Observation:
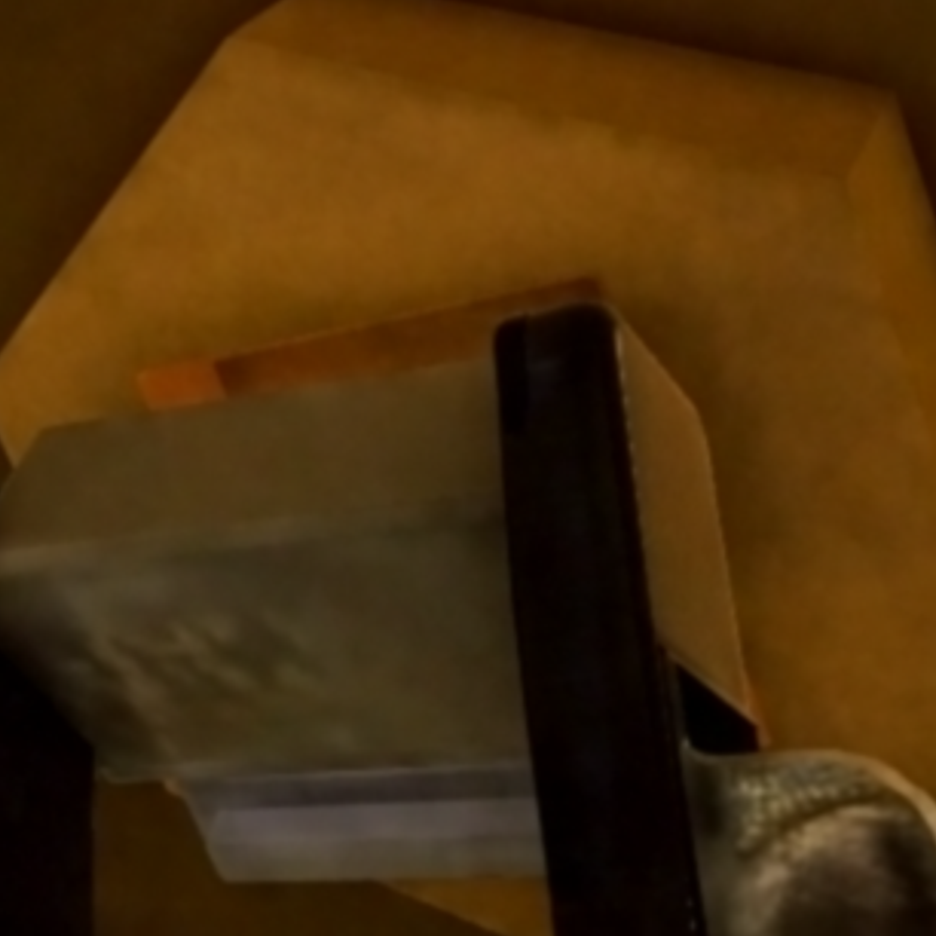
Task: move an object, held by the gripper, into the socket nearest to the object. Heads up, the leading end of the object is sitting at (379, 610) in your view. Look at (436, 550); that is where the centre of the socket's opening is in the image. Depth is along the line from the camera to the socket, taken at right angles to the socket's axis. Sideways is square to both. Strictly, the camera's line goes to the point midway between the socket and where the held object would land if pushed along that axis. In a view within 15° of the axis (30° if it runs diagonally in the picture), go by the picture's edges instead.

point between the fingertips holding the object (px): (259, 425)
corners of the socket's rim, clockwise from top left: (133, 373), (595, 269), (773, 746), (312, 770)
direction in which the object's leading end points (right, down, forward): [0.33, -0.53, 0.78]
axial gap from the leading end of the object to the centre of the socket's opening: 16.8 mm
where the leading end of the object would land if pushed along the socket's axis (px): (455, 502)
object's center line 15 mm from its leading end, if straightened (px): (299, 723)
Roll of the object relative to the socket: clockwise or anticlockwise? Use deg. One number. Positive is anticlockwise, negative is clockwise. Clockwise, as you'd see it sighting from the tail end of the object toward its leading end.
-6
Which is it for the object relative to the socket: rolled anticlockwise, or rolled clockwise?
clockwise
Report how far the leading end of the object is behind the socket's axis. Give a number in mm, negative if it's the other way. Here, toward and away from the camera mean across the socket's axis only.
-5.4
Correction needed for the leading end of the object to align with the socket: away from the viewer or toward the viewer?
away
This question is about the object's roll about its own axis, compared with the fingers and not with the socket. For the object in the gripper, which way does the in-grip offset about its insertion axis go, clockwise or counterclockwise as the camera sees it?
clockwise
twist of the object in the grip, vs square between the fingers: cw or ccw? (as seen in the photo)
cw
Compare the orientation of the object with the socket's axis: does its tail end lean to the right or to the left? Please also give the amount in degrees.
right, 11°
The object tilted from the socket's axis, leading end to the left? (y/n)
yes
